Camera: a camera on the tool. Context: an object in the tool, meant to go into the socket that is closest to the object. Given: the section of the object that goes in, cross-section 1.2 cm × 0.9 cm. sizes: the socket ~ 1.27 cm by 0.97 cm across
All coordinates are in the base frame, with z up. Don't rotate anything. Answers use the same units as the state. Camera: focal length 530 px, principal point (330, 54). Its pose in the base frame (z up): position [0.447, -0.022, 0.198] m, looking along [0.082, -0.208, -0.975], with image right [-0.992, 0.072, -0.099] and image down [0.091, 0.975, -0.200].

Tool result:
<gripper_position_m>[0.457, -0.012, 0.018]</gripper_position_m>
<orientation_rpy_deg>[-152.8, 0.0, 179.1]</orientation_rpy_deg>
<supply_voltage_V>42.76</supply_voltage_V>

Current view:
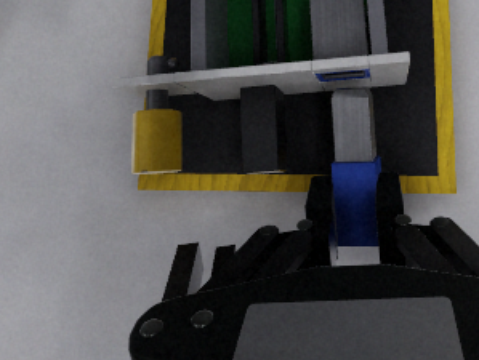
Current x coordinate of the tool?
0.457
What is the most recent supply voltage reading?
42.76 V
